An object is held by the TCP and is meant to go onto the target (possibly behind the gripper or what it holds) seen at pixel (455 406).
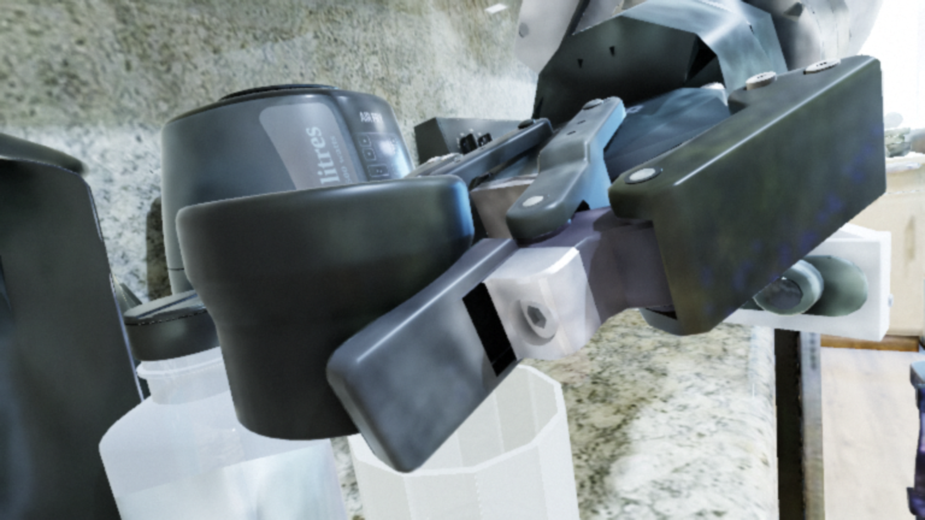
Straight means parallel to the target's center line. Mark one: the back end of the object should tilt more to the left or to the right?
left
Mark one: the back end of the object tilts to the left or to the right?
right
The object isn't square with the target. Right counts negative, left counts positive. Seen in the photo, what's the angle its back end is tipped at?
-2°
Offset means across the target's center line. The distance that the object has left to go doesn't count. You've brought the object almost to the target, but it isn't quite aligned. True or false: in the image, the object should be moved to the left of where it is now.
False
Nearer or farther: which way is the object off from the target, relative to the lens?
Farther
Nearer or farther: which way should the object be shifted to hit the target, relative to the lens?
Nearer
